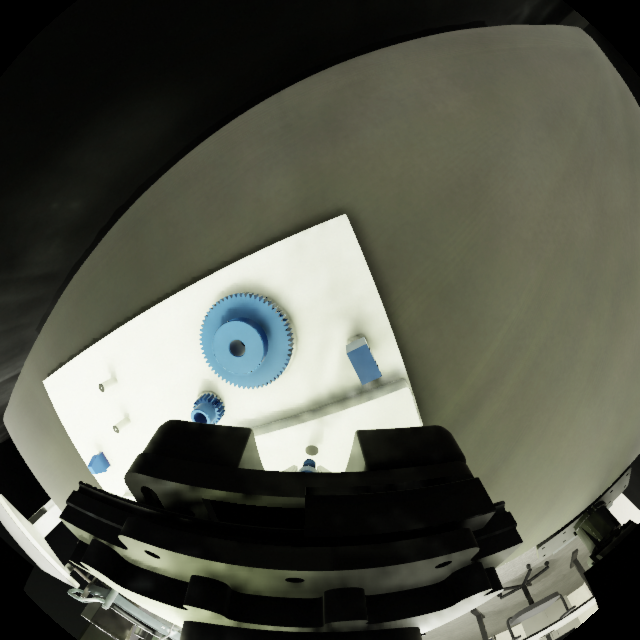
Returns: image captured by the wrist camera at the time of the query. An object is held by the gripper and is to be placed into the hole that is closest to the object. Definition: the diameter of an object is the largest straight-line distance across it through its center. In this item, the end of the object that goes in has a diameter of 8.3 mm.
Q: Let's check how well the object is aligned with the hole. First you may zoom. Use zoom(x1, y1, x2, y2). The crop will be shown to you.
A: zoom(260, 410, 360, 510)
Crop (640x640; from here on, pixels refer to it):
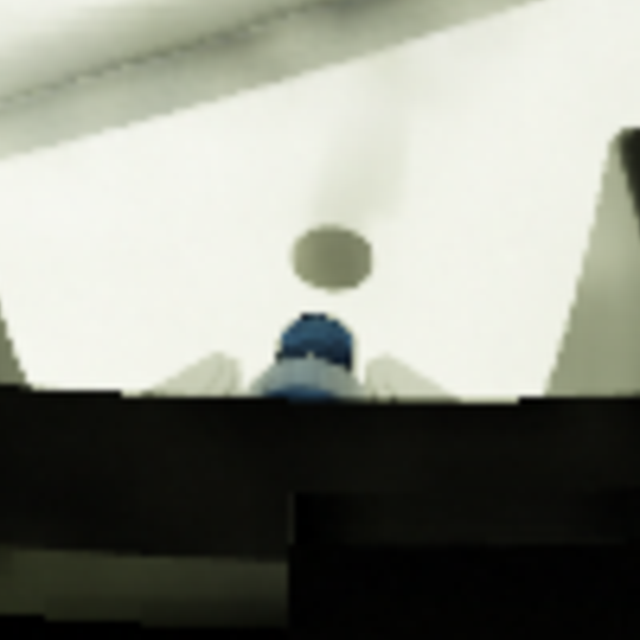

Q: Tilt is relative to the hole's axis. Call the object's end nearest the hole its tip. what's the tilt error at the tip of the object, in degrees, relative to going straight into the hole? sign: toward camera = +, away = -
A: -20.5°
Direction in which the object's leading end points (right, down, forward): [0.01, 0.18, 0.98]
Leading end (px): (317, 347)
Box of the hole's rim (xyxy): [289, 227, 373, 292]
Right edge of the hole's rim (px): (373, 266)
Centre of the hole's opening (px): (331, 259)
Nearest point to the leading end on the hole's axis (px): (321, 321)
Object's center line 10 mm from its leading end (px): (312, 380)

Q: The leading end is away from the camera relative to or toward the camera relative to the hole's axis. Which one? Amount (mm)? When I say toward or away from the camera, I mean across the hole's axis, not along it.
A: Away, 4 mm
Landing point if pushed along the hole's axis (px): (327, 285)
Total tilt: 20.5 deg
